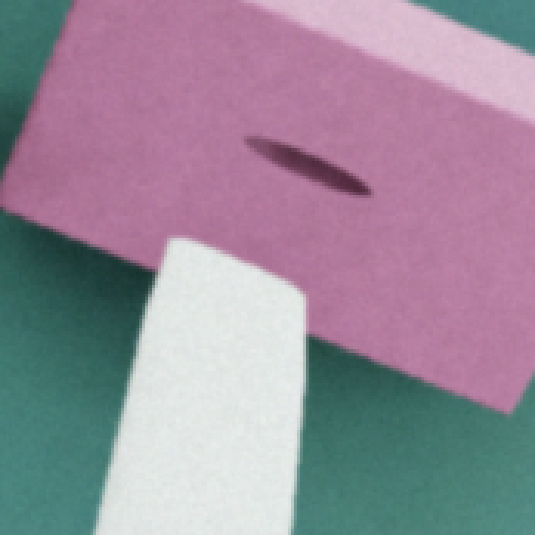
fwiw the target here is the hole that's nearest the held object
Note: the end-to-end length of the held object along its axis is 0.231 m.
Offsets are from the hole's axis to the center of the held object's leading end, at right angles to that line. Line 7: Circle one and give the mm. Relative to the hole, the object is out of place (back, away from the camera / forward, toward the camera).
Forward, toward the camera, 5.4 mm
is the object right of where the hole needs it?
no
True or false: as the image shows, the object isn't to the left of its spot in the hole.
False
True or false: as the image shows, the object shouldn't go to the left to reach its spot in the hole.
True
